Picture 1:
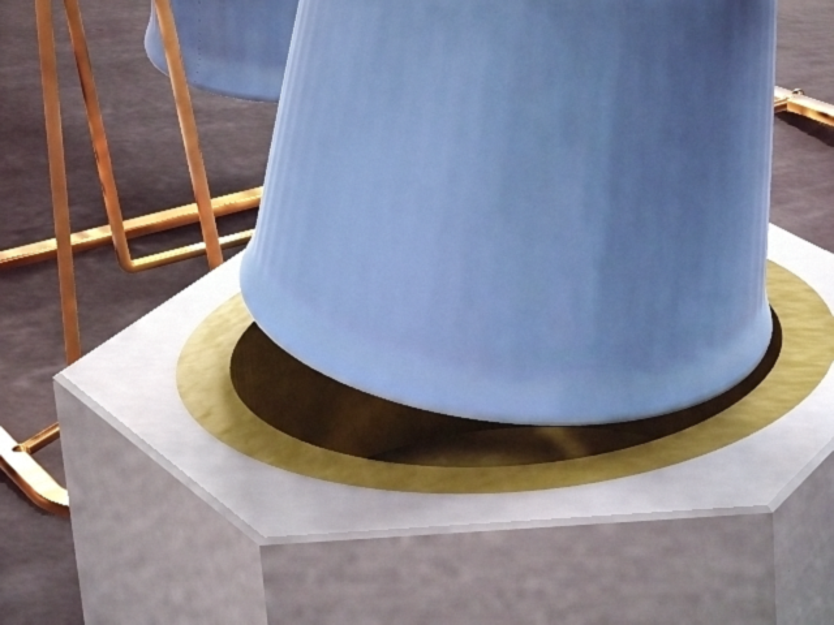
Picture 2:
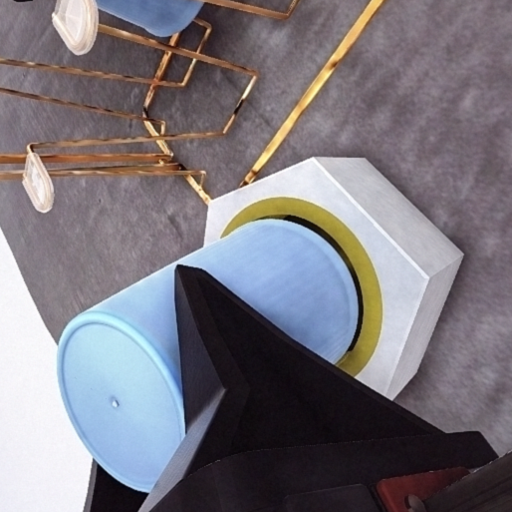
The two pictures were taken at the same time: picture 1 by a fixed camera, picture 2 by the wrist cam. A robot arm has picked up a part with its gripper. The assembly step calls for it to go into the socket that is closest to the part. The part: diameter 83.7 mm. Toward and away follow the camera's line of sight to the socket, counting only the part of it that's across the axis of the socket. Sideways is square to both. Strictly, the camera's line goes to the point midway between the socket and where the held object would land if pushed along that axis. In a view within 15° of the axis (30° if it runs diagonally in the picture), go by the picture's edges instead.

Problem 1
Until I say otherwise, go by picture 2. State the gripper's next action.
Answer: Swing the part's back end 5° toward the top of the picture and 9° away from the viewer, pivoting on its leading end. Then guide it straight in.

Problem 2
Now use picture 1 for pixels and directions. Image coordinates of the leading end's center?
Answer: (505, 298)

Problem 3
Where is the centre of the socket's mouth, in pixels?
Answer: (504, 344)

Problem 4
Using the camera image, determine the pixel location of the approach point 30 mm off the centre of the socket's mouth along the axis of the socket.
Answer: (492, 166)

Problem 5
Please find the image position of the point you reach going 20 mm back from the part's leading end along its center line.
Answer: (518, 182)

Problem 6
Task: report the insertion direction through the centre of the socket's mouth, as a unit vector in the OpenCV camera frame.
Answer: [0.07, 0.92, 0.40]

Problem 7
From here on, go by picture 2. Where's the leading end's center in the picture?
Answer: (274, 300)

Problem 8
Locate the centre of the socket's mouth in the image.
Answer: (282, 296)

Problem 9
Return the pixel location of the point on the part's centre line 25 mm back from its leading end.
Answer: (250, 315)

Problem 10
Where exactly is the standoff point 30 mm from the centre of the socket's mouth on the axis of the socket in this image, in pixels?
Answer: (246, 312)

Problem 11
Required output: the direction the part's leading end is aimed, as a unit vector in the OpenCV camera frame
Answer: [0.56, -0.22, 0.80]

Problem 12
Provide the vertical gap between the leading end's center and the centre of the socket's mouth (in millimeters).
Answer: 8

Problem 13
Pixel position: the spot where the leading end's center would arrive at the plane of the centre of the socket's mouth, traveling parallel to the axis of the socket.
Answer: (283, 296)

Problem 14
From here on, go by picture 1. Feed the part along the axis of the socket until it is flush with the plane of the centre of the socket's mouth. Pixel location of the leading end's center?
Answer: (508, 344)

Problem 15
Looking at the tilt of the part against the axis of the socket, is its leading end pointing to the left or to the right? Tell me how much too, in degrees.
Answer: 10° left

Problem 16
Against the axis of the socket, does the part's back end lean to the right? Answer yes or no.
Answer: yes

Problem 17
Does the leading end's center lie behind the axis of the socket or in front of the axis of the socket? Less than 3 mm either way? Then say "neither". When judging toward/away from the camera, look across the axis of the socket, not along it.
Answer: neither
